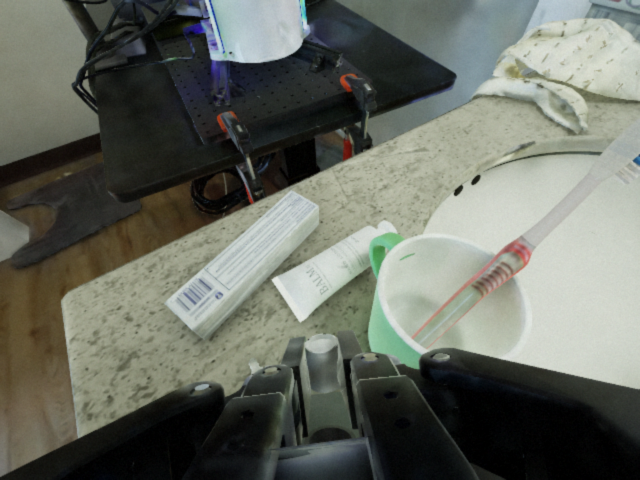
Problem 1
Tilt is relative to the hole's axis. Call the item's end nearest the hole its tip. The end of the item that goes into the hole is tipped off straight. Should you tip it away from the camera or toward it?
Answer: toward
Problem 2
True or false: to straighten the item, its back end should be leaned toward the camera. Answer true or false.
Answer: false
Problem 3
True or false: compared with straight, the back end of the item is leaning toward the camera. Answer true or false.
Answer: true
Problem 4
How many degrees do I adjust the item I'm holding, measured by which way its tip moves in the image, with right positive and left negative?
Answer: -4°
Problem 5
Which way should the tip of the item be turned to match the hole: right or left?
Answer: Left
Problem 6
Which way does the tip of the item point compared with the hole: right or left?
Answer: Right
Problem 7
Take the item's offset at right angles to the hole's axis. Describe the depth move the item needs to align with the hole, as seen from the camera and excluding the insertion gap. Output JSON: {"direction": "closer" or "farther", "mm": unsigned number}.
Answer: {"direction": "farther", "mm": 13}
